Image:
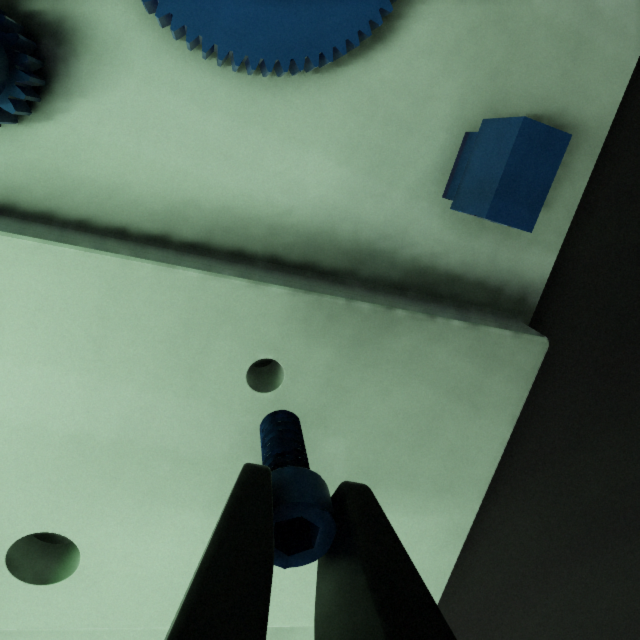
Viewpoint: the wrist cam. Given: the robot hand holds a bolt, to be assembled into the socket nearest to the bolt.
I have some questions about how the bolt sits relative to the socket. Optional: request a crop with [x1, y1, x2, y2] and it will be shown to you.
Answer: [170, 300, 460, 590]
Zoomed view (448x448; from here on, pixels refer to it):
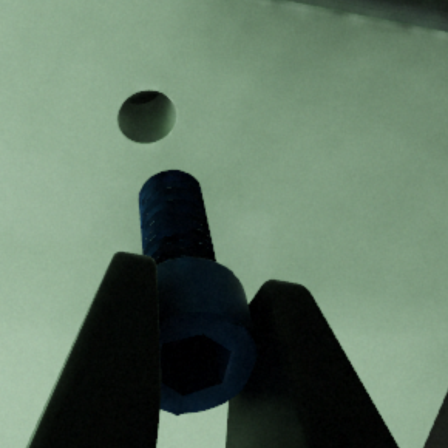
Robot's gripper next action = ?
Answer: Swing the bolt's tail end 4° to the right, pivoting on its leading end. Then guide it straight in.
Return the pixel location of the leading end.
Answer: [169, 194]
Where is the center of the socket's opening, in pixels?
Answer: [147, 117]
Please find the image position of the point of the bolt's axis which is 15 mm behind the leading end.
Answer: [179, 271]
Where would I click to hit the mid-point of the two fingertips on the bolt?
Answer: [183, 293]
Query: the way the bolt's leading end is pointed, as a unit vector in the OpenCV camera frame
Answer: [-0.15, -0.37, 0.92]
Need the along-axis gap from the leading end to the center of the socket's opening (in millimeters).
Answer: 22
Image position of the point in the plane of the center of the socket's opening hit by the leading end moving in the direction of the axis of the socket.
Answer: [150, 115]
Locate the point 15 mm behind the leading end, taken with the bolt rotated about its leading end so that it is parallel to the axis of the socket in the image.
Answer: [188, 268]
